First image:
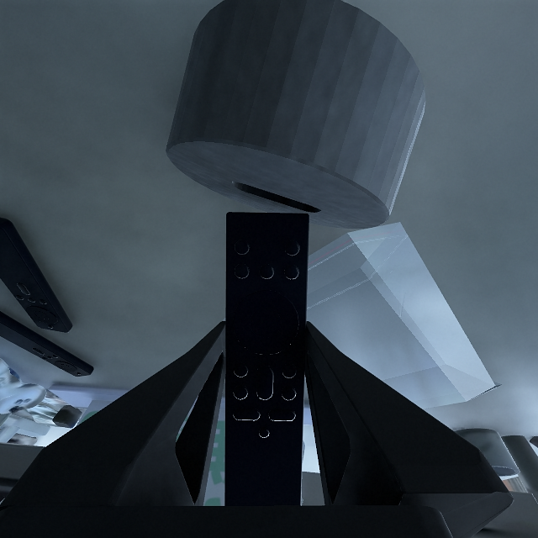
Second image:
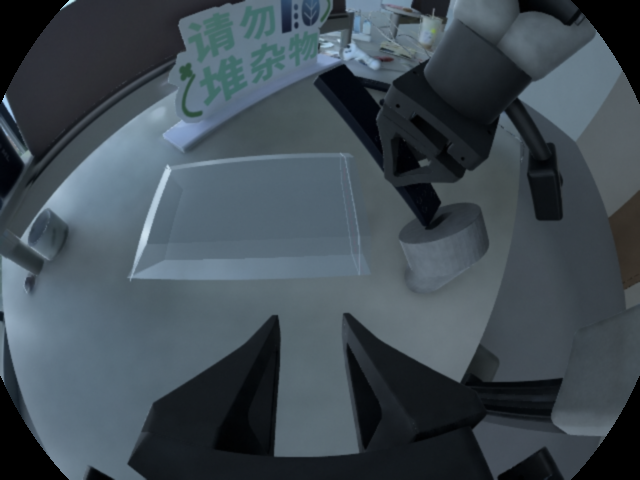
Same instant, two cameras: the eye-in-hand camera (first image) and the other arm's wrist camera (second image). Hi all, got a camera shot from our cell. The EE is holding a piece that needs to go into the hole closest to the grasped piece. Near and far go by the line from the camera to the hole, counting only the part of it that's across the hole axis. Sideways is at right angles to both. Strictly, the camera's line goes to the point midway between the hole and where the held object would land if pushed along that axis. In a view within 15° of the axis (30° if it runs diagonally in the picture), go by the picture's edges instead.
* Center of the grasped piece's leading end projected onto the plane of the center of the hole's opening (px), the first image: (271, 200)
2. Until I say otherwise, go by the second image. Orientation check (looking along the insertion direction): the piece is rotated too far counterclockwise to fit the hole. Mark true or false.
True
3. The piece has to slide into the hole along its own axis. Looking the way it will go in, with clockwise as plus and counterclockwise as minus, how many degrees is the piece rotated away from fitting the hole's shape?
-6°
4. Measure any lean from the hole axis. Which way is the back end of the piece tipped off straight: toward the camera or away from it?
The back end is tipped toward the camera.
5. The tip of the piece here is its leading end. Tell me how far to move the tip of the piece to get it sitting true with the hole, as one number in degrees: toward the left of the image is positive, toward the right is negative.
9°
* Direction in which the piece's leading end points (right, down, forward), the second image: [0.64, 0.71, 0.30]
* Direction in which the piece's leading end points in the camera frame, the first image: [0.02, -1.00, -0.08]
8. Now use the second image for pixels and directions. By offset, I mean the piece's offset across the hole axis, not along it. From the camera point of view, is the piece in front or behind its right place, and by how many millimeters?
Behind, 6.3 mm
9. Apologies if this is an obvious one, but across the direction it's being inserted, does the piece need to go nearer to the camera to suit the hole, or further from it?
nearer
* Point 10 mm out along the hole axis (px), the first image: (270, 220)
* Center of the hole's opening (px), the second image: (438, 220)
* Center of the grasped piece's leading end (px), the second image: (432, 214)
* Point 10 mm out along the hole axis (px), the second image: (435, 211)
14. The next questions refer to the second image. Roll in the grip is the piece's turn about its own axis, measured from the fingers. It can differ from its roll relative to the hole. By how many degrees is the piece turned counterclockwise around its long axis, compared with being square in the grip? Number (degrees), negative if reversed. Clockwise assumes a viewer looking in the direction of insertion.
0
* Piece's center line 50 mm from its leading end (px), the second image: (407, 175)
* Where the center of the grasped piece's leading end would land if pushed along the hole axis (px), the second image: (434, 220)
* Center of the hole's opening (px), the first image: (276, 198)
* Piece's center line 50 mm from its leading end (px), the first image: (266, 317)
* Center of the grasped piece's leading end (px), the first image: (267, 213)
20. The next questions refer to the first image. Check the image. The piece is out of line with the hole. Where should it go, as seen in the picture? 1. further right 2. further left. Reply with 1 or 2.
1
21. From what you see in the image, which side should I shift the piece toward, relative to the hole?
The right
